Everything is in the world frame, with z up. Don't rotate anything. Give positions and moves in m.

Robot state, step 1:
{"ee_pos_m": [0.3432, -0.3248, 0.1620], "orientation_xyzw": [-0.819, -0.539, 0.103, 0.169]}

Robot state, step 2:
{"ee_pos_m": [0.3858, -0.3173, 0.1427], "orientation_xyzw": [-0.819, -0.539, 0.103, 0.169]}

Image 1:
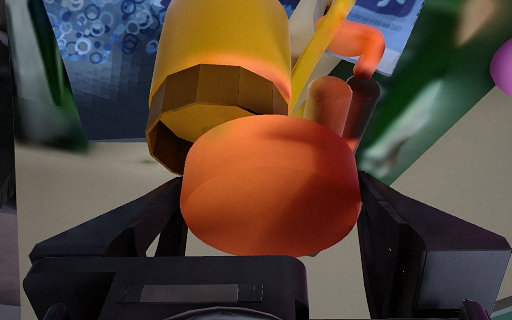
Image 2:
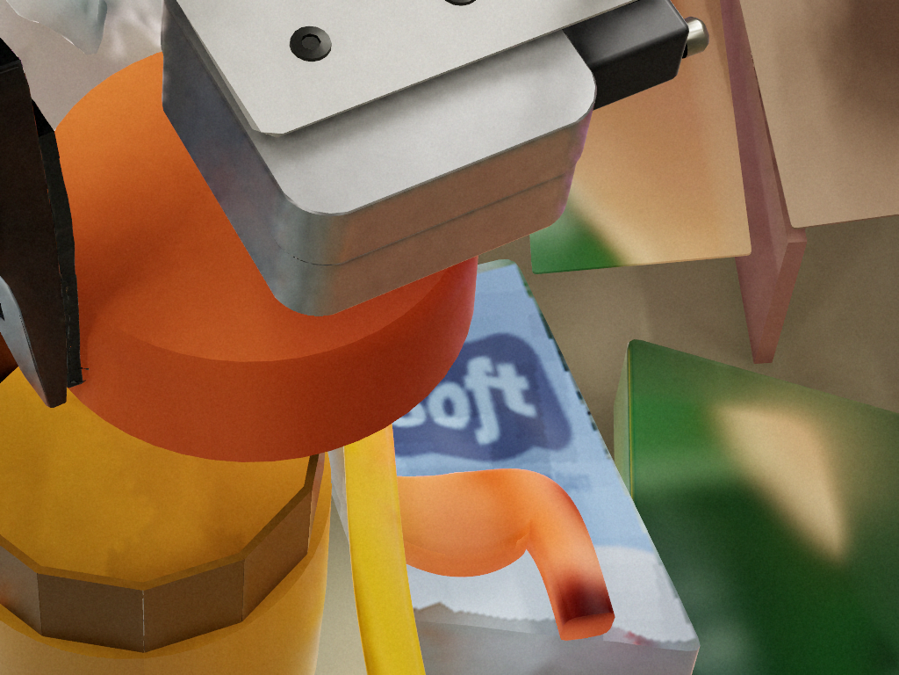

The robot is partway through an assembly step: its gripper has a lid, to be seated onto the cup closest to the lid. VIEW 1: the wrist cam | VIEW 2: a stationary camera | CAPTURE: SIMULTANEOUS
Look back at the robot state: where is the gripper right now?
[0.3858, -0.3173, 0.1427]
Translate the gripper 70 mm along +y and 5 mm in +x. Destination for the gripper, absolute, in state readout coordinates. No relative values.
[0.3908, -0.2473, 0.1427]
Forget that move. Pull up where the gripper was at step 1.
[0.3432, -0.3248, 0.1620]
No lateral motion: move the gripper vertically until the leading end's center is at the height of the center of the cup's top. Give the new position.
[0.3858, -0.3173, 0.1275]
